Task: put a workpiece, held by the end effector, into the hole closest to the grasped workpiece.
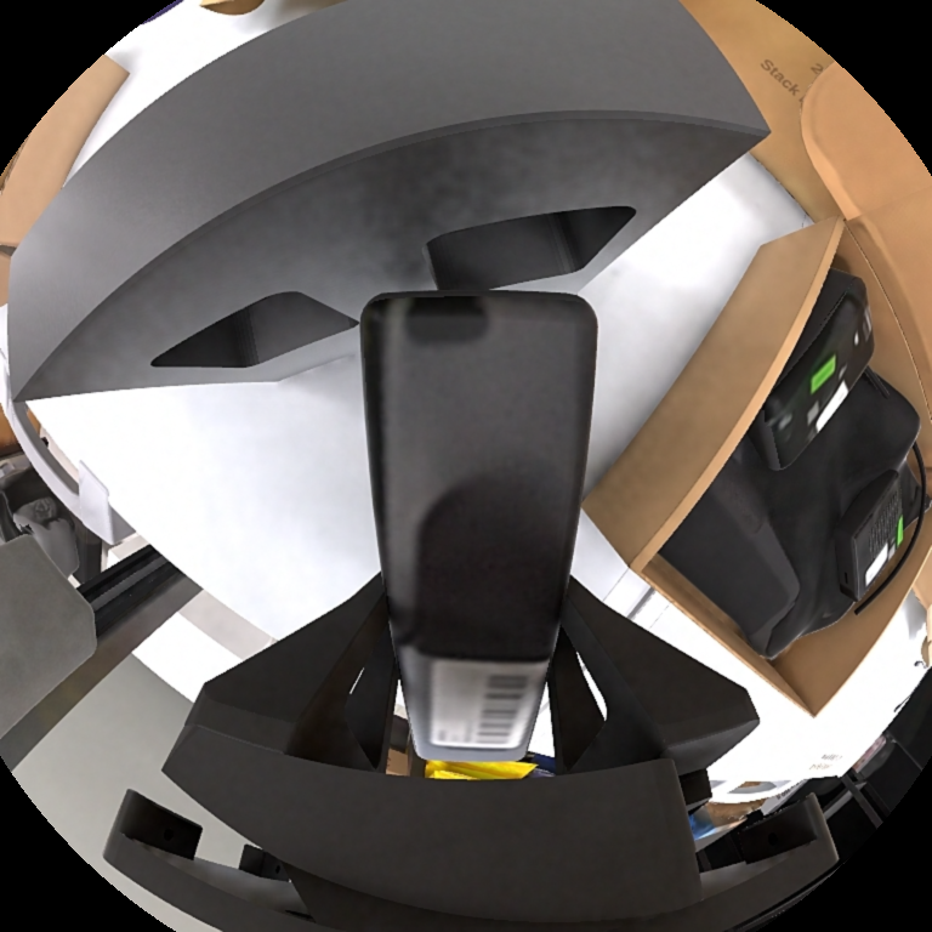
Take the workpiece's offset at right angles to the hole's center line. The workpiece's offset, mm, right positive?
-13.5 mm

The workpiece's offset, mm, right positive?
-13.5 mm

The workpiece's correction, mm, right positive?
13.5 mm

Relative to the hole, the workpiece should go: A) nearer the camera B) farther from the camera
B

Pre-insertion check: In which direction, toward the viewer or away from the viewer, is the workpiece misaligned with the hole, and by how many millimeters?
Toward the viewer, 13.7 mm

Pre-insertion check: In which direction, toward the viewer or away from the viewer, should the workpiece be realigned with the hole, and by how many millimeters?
Away from the viewer, 13.7 mm

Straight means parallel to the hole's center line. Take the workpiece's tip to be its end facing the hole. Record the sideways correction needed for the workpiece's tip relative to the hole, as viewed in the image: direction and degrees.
Left, 15°

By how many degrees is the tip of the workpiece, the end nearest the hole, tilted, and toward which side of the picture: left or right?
15° to the right

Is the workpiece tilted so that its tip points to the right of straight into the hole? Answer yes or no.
yes

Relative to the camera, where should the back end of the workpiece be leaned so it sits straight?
Toward the camera

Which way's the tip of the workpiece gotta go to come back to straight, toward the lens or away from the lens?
Away

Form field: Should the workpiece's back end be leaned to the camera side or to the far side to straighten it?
The back end should be leaned 7° to the camera side.
